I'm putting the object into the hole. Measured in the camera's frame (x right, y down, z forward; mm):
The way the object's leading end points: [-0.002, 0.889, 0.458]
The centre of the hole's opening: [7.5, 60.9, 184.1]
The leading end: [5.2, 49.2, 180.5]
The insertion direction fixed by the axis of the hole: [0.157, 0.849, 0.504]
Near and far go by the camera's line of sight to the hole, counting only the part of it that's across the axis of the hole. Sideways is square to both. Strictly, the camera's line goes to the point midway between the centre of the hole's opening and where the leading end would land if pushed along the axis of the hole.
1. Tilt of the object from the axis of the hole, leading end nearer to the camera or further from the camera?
nearer
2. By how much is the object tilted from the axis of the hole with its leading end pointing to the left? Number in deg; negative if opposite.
10
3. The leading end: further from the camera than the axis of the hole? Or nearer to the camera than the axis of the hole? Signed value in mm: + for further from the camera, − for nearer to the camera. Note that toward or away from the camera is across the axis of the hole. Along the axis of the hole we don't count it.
2.9
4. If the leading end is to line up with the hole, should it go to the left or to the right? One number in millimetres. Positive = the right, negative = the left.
0.0
